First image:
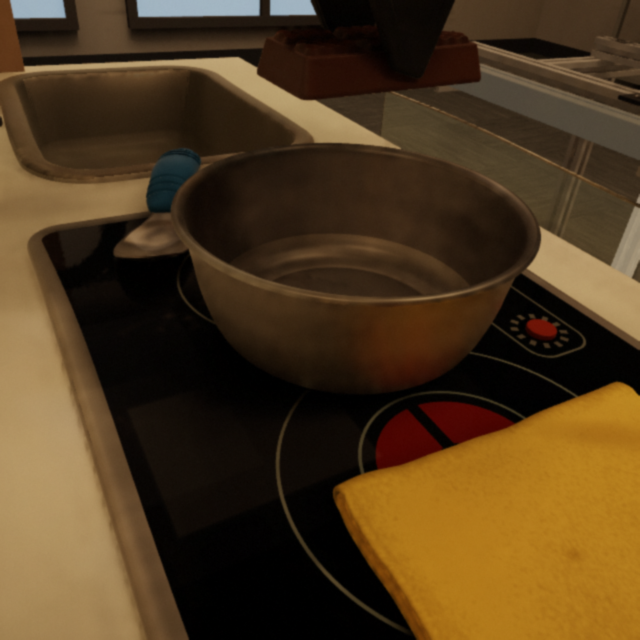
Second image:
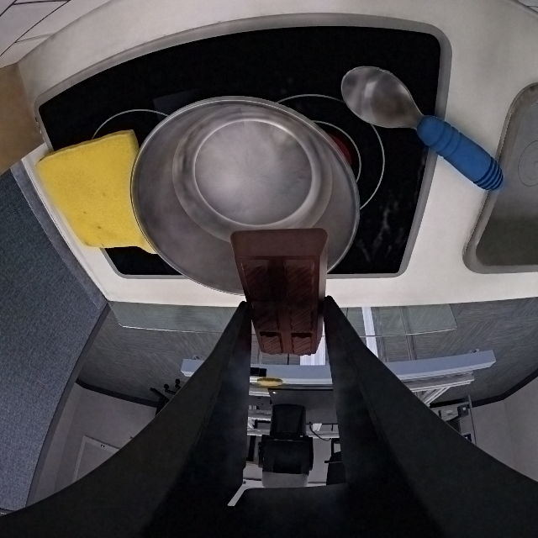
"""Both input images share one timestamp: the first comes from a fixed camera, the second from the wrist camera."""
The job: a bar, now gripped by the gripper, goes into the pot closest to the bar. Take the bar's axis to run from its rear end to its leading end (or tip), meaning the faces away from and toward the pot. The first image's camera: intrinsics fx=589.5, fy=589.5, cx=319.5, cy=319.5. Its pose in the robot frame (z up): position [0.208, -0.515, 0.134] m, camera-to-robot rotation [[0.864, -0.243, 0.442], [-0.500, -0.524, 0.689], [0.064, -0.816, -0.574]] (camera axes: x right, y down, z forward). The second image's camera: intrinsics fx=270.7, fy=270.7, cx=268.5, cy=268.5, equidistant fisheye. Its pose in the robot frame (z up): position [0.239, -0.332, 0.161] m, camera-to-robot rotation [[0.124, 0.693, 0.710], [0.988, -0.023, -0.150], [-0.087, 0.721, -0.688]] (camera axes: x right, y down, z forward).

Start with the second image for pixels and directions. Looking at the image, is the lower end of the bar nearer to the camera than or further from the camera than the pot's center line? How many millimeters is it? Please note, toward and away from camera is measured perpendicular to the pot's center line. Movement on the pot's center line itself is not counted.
Further, 10.3 mm
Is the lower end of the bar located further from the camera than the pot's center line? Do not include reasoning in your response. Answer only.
Yes
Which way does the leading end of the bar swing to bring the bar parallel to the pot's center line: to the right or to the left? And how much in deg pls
0°
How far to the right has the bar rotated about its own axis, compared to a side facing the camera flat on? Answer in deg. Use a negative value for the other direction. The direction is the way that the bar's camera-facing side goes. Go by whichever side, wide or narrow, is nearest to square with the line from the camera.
-7
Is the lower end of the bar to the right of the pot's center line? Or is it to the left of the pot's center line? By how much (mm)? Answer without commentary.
Right, 26.5 mm
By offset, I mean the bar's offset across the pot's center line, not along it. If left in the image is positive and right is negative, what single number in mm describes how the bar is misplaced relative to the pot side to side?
-26.5 mm
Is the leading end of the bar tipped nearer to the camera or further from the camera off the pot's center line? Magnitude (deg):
Further, 1°
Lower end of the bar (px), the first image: [370, 77]
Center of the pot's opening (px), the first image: [356, 202]
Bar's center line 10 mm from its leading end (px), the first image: [373, 45]
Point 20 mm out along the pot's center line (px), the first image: [362, 143]
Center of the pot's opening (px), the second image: [238, 220]
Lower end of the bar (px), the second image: [285, 294]
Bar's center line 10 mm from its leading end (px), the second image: [283, 313]
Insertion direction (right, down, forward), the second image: [0.09, -0.72, 0.69]
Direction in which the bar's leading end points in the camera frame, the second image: [0.09, -0.71, 0.70]
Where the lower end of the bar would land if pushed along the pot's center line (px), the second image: [288, 244]
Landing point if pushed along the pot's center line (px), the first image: [360, 171]
